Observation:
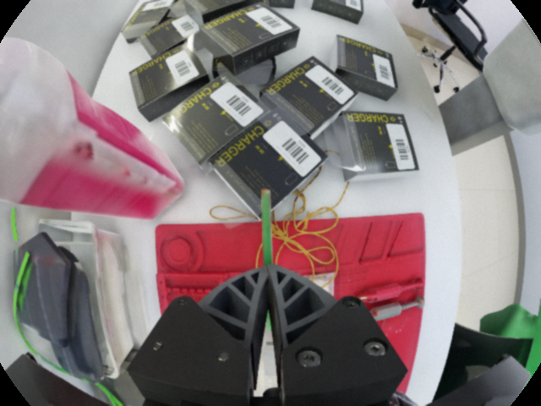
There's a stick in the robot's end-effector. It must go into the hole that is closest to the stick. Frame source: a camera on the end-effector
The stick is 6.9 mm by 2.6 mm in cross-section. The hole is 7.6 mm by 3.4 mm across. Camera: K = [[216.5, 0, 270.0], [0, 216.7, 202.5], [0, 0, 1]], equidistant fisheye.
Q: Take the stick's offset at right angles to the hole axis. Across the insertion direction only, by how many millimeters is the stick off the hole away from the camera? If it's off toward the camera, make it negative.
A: +8.9 mm
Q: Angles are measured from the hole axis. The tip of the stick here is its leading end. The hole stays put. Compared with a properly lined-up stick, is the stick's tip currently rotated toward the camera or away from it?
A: The tip is rotated 5° away from the camera.
